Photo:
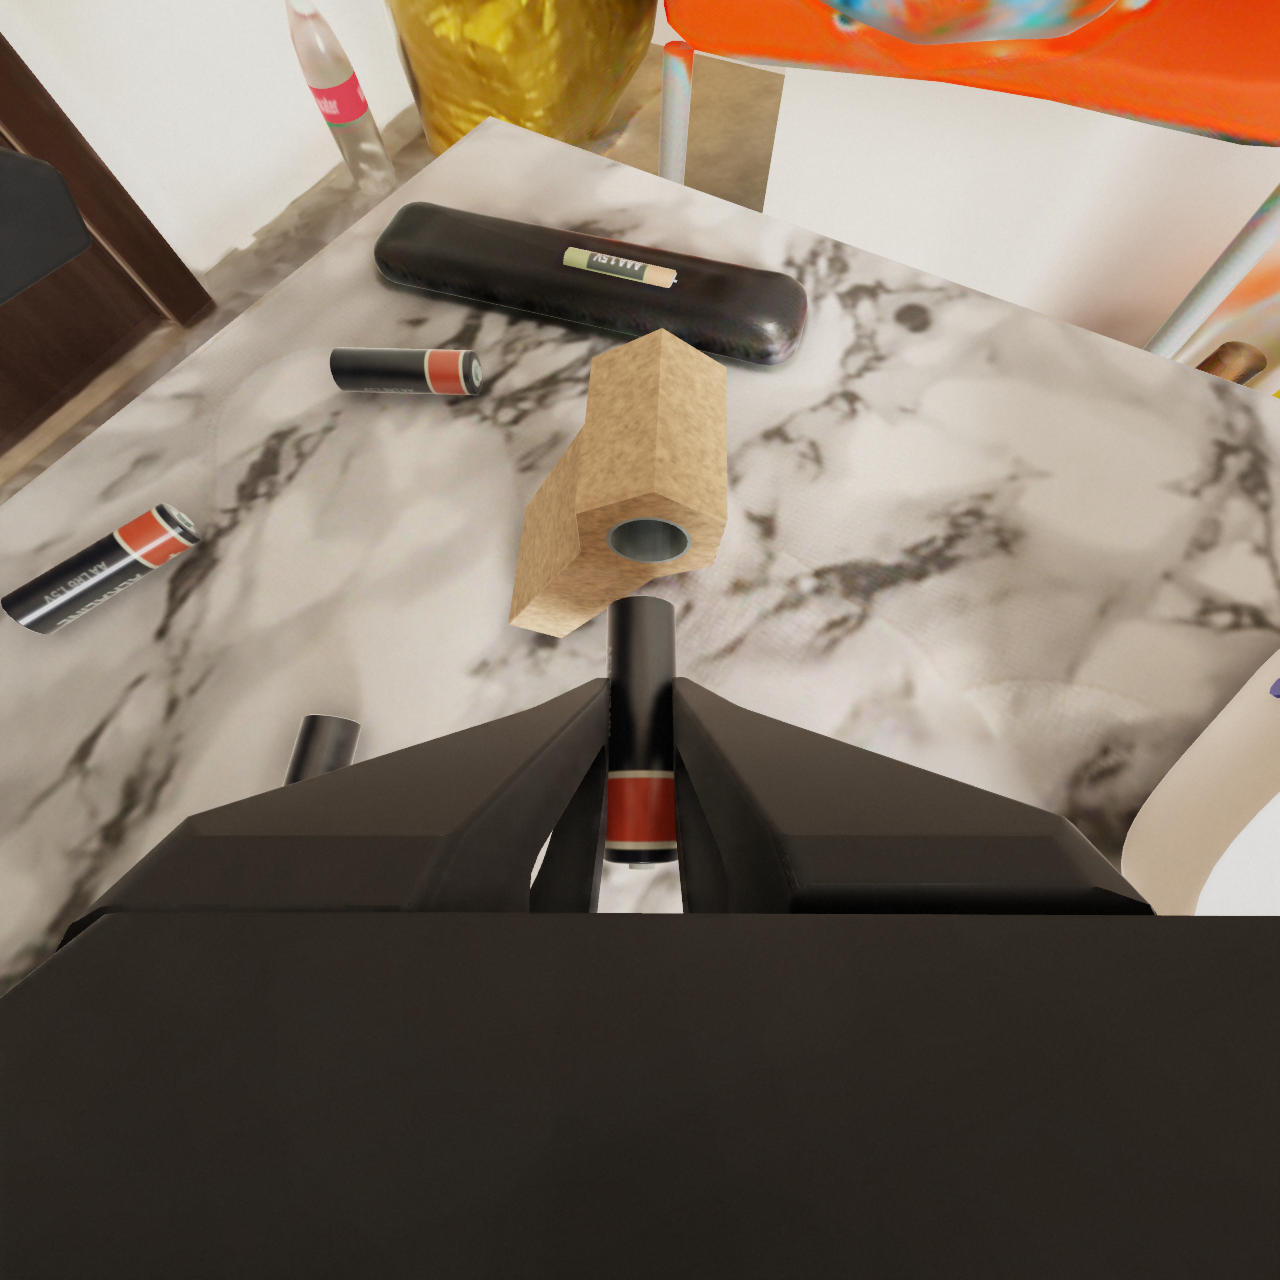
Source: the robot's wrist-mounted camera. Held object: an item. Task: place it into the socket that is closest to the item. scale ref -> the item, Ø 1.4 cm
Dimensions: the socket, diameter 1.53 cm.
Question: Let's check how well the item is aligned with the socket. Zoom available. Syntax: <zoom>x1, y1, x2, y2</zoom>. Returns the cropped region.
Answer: <zoom>440, 420, 850, 830</zoom>
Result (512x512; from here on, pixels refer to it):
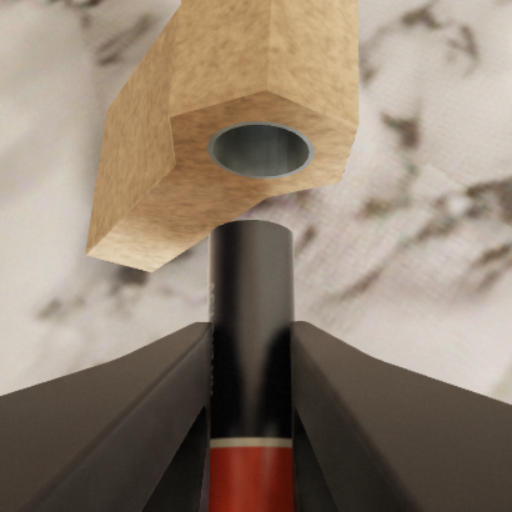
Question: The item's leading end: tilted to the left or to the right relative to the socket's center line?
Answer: Left
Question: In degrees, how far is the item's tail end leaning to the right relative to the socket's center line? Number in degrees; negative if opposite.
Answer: 3.2
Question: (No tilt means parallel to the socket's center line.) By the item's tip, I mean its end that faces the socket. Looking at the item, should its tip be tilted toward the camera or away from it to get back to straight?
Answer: away
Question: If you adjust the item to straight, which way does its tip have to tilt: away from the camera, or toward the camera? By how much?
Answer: Away from the camera, 4.1 degrees
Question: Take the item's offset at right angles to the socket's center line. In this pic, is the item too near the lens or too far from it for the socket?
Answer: Too far
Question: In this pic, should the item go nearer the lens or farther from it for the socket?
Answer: Nearer
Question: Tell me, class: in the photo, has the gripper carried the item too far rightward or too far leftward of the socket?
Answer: It has carried it too far leftward.
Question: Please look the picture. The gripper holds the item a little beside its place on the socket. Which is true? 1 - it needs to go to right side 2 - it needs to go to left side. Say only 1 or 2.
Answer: 1
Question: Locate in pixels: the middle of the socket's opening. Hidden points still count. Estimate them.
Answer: (260, 152)
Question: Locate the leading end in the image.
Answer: (250, 233)
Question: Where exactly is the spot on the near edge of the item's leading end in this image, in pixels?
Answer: (251, 217)
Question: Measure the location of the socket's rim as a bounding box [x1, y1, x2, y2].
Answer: [212, 124, 309, 176]
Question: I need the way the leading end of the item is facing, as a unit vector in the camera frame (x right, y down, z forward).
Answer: [0.00, -0.95, 0.30]
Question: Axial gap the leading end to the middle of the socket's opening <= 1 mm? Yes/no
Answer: No
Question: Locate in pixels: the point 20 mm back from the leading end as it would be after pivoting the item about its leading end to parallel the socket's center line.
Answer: (244, 350)
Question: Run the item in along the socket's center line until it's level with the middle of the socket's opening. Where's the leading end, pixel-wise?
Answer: (254, 179)
